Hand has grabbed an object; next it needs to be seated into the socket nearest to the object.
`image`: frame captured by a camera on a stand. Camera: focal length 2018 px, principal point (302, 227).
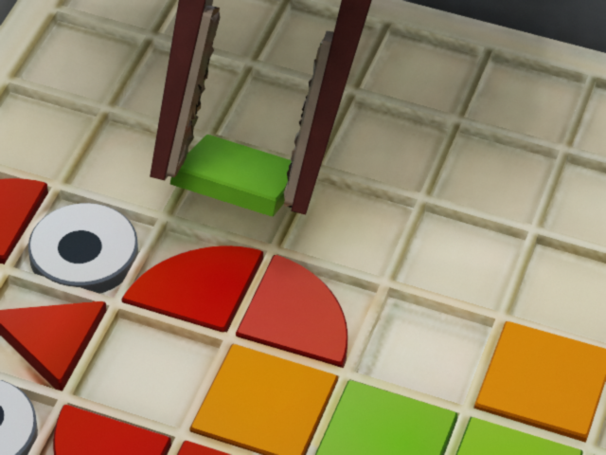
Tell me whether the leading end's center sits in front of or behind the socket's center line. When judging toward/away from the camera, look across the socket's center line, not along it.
In front
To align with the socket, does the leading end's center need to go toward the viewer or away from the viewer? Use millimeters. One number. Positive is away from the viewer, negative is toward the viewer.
5
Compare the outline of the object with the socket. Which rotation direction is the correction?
Clockwise
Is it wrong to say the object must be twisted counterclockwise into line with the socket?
Yes
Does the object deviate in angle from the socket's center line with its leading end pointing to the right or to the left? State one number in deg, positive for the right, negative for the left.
-12
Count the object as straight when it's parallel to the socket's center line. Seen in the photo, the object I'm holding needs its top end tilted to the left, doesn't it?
Yes
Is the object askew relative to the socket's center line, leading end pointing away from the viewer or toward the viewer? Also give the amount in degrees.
24° toward
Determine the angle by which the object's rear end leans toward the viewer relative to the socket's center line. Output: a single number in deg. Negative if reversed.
-24
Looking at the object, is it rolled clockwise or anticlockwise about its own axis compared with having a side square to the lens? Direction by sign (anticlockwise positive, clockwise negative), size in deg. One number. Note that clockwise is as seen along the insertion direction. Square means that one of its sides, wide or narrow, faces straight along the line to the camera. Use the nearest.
-12
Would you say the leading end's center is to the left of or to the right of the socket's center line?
Left
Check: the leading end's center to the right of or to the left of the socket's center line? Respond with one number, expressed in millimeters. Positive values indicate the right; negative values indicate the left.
-1
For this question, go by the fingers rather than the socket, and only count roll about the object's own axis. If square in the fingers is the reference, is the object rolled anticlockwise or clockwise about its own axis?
Clockwise
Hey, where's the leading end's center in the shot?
(236, 182)
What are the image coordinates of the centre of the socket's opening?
(240, 191)
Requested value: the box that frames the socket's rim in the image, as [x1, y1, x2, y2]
[170, 140, 310, 244]
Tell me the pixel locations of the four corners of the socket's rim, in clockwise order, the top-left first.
(212, 140), (310, 168), (271, 244), (170, 214)
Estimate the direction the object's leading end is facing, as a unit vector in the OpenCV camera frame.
[-0.22, 0.89, 0.40]
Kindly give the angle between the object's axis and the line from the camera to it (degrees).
67
